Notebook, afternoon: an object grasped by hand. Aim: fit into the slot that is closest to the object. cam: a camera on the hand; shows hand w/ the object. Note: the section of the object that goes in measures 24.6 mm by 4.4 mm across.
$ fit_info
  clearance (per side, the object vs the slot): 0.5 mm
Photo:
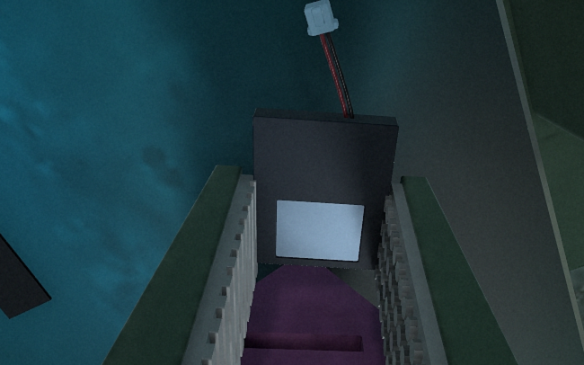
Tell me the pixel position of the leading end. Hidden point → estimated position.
[316, 260]

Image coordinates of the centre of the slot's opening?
[301, 341]

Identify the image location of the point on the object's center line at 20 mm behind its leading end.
[322, 170]

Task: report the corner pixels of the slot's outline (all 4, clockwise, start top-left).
[240, 331], [361, 335], [364, 351], [237, 347]

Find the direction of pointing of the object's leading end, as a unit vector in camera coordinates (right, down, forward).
[-0.07, 0.85, 0.52]

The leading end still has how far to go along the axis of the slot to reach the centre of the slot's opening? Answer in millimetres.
17 mm

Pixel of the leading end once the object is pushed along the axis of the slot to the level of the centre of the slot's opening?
[312, 332]

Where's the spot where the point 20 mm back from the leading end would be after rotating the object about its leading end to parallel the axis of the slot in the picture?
[322, 164]

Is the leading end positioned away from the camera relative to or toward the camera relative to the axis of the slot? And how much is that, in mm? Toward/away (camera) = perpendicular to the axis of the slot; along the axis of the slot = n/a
3 mm away

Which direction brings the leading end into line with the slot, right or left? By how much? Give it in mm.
2 mm left

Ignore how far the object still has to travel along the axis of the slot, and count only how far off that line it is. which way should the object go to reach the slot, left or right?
left

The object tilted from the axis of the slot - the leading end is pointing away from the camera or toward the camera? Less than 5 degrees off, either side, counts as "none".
away

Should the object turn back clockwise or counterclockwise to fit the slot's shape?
counterclockwise

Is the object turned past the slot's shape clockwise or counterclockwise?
clockwise
